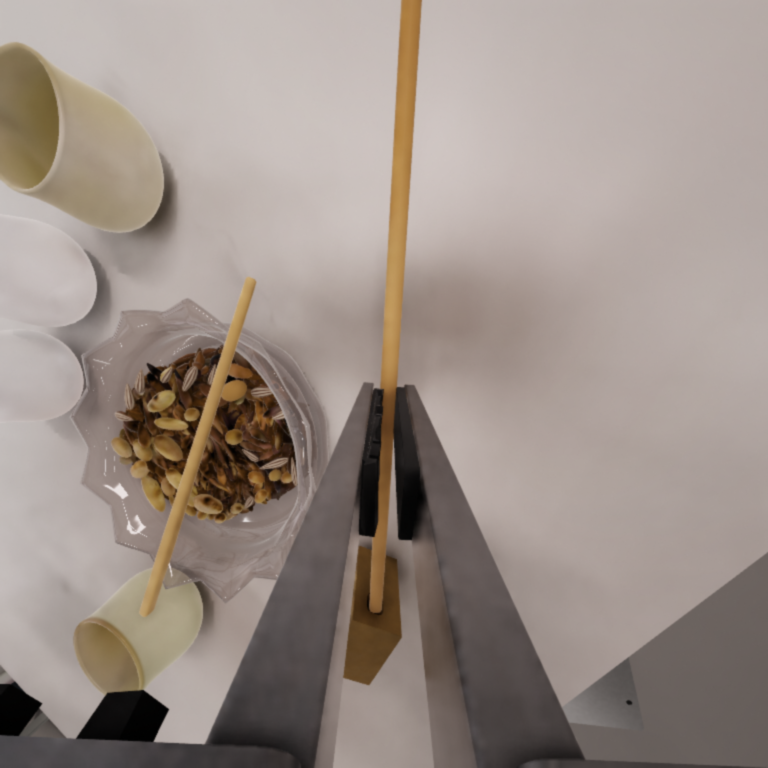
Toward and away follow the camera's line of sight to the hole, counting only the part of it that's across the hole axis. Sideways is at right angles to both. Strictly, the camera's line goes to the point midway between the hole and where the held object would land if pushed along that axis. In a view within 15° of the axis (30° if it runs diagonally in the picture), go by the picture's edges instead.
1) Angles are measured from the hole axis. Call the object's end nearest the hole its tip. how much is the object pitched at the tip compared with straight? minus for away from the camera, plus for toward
-16°

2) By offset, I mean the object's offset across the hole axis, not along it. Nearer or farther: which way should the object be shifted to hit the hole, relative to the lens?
Farther

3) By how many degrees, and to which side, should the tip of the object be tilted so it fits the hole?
16° to the left

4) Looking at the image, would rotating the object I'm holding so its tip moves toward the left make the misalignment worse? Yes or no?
No

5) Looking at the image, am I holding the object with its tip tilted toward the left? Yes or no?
No
